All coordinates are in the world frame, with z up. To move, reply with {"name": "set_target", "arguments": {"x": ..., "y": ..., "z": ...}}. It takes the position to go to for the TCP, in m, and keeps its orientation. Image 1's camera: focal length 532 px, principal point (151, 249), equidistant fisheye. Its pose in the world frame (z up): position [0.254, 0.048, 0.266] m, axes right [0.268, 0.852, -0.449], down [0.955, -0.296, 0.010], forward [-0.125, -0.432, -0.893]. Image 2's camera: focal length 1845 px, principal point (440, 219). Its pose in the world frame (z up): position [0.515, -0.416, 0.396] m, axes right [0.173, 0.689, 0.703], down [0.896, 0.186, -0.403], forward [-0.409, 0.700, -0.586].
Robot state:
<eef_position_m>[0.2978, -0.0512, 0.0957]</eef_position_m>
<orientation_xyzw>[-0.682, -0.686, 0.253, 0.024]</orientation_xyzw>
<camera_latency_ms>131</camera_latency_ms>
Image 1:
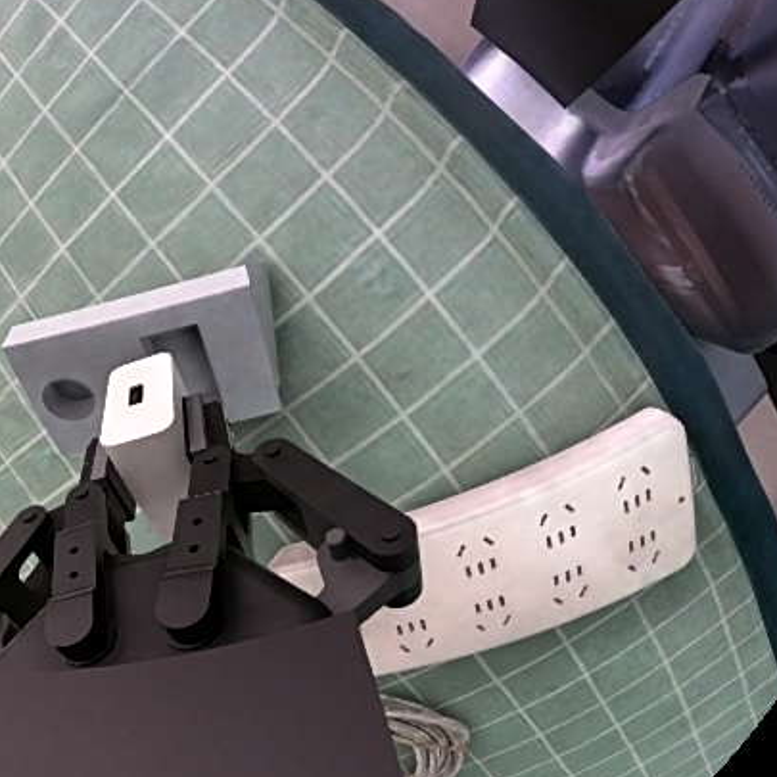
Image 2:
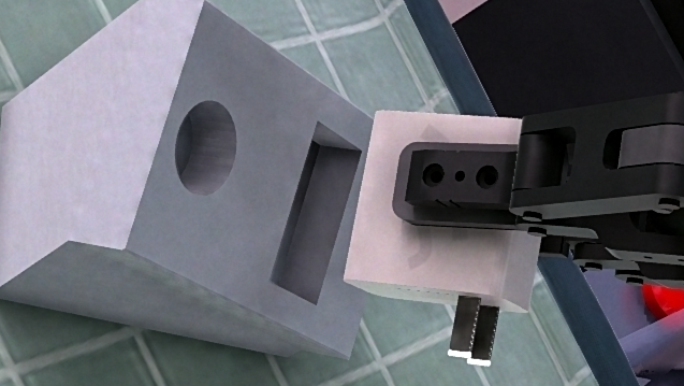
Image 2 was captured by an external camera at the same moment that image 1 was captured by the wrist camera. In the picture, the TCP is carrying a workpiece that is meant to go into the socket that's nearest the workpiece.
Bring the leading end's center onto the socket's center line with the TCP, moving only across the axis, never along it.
{"name": "set_target", "arguments": {"x": 0.3011, "y": -0.0439, "z": 0.0918}}
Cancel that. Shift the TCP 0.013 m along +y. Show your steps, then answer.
Now at [0.2978, -0.0512, 0.0957]
Move by [0.0000, 0.0130, 0.0000]
x: 0.2978 + 0.0000 = 0.2978
y: -0.0512 + 0.0130 = -0.0382
z: 0.0957 + 0.0000 = 0.0957
So: {"name": "set_target", "arguments": {"x": 0.2978, "y": -0.0382, "z": 0.0957}}
